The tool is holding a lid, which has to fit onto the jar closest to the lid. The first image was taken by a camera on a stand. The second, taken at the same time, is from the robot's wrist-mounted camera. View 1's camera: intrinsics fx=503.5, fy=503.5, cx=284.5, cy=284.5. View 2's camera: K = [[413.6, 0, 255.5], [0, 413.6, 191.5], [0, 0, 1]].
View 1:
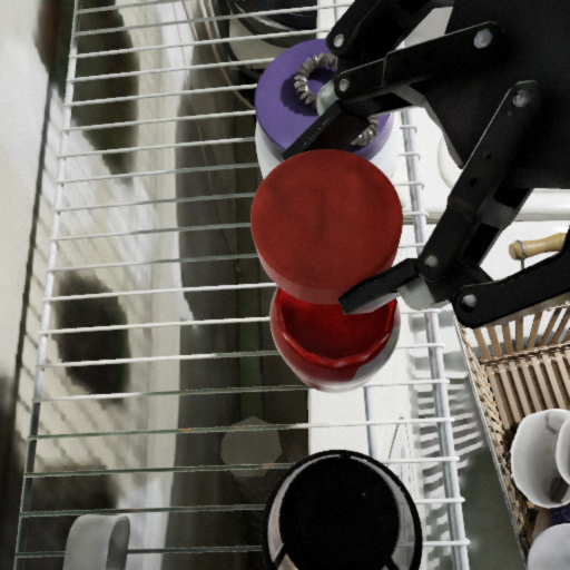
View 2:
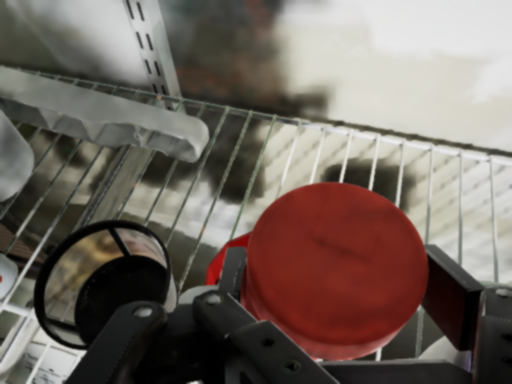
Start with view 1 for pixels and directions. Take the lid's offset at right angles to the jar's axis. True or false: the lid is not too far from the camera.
False

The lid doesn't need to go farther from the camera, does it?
No, it doesn't.

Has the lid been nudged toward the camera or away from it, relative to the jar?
Away from it

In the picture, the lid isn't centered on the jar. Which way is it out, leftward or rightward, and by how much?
Leftward, 4.7 mm

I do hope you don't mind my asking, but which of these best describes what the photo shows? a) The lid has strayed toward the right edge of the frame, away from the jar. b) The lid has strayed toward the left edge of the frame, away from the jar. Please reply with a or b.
b

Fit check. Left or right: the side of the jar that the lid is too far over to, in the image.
Left
